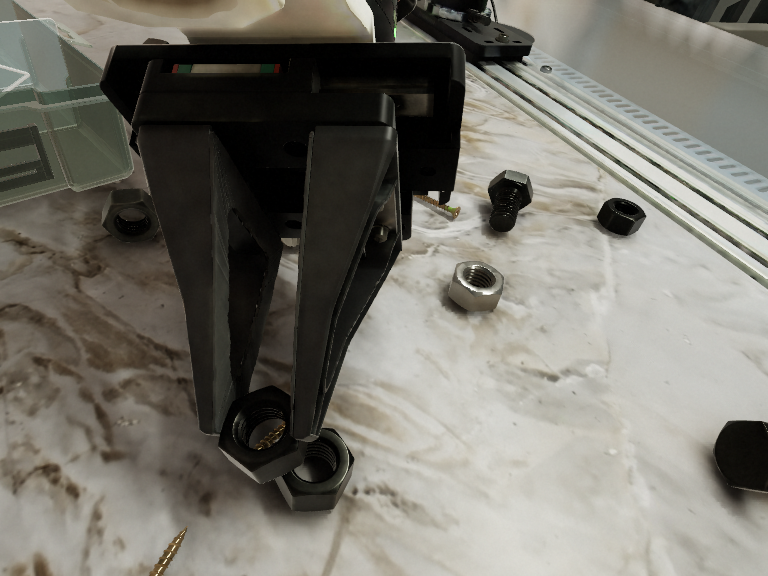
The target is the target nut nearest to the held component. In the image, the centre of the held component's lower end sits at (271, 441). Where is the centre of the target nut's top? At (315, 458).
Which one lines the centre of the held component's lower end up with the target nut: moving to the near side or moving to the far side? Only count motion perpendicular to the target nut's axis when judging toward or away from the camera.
near side
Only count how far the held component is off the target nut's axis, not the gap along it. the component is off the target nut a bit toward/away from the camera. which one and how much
away, 2.5 mm
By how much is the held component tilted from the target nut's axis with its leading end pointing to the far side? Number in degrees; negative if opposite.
6
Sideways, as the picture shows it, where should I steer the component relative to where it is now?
Further right
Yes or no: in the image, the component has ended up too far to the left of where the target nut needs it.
Yes
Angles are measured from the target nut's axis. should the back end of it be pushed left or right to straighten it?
right
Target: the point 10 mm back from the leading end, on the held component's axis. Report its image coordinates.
(263, 427)
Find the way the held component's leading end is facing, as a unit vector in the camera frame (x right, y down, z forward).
[0.03, 0.63, 0.77]
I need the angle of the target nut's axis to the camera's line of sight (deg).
27
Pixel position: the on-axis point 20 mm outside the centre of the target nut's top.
(317, 422)
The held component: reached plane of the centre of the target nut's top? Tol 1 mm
no
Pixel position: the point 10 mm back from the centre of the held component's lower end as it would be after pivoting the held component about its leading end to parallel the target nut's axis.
(270, 422)
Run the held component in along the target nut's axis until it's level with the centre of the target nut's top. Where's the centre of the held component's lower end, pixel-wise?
(272, 452)
